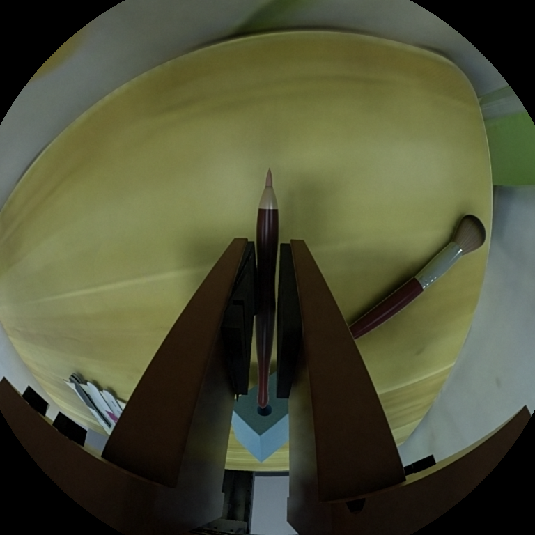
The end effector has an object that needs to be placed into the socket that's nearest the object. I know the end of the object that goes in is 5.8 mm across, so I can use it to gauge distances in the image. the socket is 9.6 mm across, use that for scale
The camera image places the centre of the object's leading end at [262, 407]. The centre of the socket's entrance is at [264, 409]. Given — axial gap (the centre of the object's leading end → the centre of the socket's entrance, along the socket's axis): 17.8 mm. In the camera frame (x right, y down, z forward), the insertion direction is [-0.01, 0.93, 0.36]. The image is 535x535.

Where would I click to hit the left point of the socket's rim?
[256, 409]
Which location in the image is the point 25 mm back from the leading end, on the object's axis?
[263, 378]
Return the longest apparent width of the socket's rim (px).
15
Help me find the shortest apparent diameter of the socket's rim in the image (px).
12
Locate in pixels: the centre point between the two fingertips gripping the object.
[268, 277]
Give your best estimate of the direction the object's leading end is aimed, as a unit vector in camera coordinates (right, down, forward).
[-0.03, 0.95, 0.31]
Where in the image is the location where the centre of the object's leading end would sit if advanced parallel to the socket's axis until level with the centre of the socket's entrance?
[262, 421]
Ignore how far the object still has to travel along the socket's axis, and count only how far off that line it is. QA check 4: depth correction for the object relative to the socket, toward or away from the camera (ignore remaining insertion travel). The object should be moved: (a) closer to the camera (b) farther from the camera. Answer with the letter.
b
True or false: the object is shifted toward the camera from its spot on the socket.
True
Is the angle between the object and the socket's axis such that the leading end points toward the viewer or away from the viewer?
toward
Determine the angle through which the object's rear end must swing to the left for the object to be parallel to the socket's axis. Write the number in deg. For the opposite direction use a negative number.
1
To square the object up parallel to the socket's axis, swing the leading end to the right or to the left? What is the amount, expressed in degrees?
1° right
